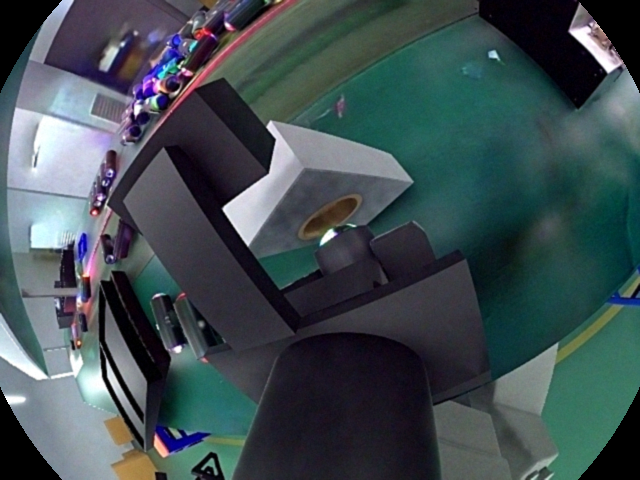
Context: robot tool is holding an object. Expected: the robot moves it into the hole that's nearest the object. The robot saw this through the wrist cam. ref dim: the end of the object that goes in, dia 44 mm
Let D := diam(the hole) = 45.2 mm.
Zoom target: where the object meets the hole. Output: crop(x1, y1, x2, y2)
crop(270, 170, 380, 280)
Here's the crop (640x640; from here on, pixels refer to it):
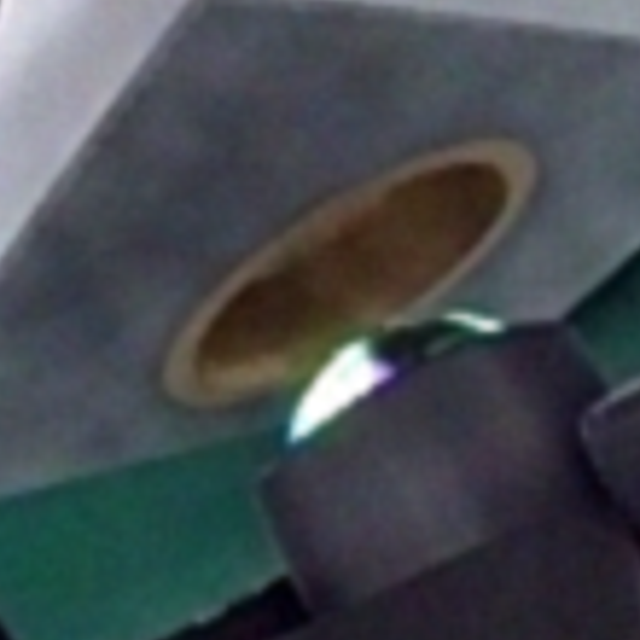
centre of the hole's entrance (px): (354, 281)
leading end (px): (374, 343)
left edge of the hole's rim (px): (200, 382)
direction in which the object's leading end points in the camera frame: [-0.44, -0.85, 0.28]
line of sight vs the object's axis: 73°
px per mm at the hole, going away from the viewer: 2.6
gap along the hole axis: 7.2 mm
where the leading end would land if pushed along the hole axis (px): (343, 296)

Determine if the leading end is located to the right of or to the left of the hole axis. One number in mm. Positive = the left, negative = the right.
2.2

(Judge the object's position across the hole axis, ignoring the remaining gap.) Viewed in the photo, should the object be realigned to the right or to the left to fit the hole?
Right

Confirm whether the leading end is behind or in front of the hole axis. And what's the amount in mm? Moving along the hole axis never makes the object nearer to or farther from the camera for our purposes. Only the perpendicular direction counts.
Can't tell exactly from this view: somewhere between 1.0 mm in front and 9.0 mm behind. A closer look or another angle would help.

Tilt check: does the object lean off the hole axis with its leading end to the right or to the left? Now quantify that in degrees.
4° right
